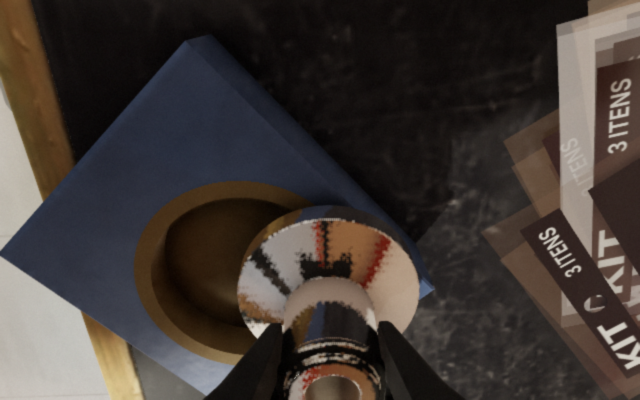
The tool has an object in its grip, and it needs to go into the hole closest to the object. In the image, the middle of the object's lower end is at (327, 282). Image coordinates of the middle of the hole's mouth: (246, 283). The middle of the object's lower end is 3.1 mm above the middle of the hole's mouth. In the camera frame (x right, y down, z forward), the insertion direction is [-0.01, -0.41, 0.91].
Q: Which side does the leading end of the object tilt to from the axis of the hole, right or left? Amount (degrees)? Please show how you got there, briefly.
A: Leading end at (327, 282)
30 mm back along its center line: (330, 353)
If it were straight, that would be at (331, 350)
The difference has a component of 0.3 px left
At about 3.83 px/mm, that's 0.3 / 3.83 = 0.1 mm
Its rear end leans asin(0.1 / 30) = 0° that way
So: 0 deg
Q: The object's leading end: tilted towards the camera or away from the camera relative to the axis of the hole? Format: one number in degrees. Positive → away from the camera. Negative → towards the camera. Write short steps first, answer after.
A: If it were straight, the object would be seen about 35° from end-on
It's seen about 37° from end-on
Its rear end leans 37 - 35 = 2° away from the camera, so its leading end points towards the camera
So: -2
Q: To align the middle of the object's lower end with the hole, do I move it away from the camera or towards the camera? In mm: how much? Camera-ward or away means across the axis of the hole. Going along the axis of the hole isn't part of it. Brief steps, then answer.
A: Leading end at (327, 282), hole at (246, 283)
Gap along the axis ≈ 3.1 mm
Pushed straight in, it lands at (327, 277)
Its miss has a component of 13.3 px towards the camera
Scale that way ≈ 2.51 px/mm
Offset = 13.3 / 2.51 = 5.3 mm
So: Away, 5.3 mm
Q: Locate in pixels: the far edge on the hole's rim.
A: (242, 354)
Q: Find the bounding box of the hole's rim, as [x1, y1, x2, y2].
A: [151, 197, 340, 355]
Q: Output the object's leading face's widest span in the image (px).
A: 175 px
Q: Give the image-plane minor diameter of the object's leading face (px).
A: 142 px
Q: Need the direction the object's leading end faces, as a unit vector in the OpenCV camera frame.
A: [-0.01, -0.44, 0.90]
